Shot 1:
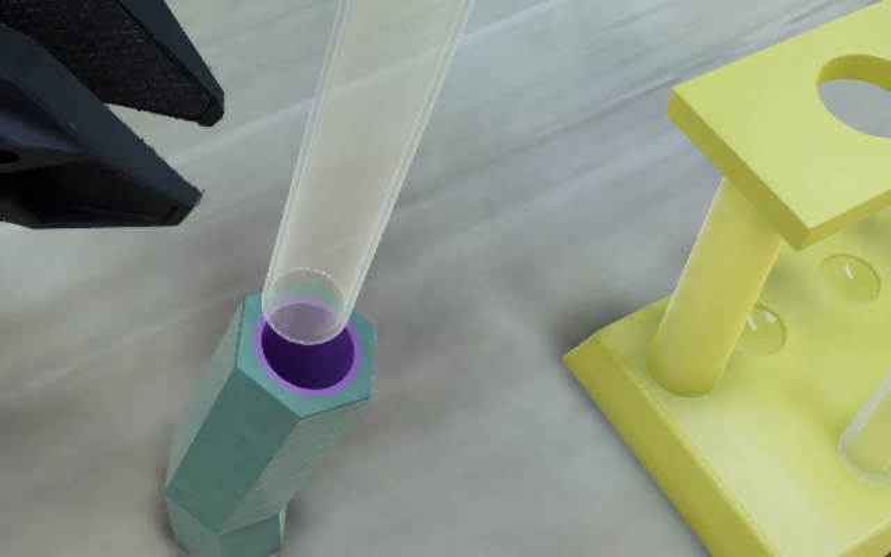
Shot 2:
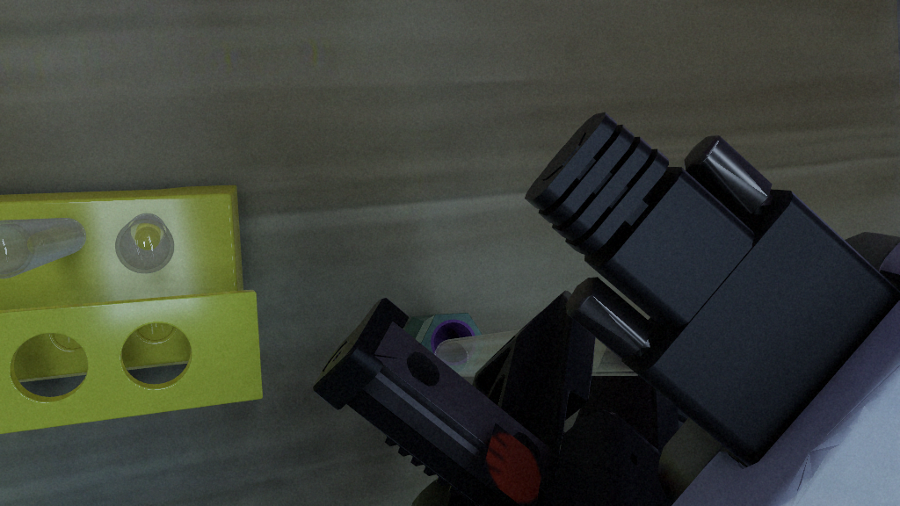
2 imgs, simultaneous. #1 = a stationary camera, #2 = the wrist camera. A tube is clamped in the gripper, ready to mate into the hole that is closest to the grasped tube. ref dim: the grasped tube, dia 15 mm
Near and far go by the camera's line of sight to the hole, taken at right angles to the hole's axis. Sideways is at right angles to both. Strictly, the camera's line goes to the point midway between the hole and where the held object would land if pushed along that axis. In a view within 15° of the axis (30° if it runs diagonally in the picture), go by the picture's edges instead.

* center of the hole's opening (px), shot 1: [308, 345]
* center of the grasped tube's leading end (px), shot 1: [305, 305]
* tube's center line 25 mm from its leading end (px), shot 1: [329, 232]
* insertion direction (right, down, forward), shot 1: [-0.39, 0.51, 0.77]
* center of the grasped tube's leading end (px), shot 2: [451, 357]
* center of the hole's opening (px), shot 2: [453, 342]
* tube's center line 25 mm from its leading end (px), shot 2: [470, 356]
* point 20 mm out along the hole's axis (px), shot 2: [459, 341]
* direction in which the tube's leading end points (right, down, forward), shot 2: [-0.28, 0.15, 0.95]
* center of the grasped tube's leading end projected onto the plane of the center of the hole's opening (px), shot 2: [450, 357]
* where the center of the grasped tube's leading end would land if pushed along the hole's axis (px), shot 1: [301, 312]
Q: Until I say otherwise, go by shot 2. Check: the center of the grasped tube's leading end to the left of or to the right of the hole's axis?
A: left
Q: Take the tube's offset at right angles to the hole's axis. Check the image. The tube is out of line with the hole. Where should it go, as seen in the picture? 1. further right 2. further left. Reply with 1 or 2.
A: 1
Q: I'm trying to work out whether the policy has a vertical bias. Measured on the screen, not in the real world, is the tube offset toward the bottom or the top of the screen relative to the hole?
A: Bottom
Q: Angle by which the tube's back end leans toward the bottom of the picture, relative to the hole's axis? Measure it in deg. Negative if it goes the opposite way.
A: -1
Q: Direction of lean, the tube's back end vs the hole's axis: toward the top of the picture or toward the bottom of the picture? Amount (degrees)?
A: 1° up
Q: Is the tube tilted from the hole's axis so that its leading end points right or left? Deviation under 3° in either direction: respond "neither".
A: left
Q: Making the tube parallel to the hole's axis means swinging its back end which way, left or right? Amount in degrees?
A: 10° left
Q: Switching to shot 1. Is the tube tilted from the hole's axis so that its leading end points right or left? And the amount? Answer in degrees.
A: 6° right
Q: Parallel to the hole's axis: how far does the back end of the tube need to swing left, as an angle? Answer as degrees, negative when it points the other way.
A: -6
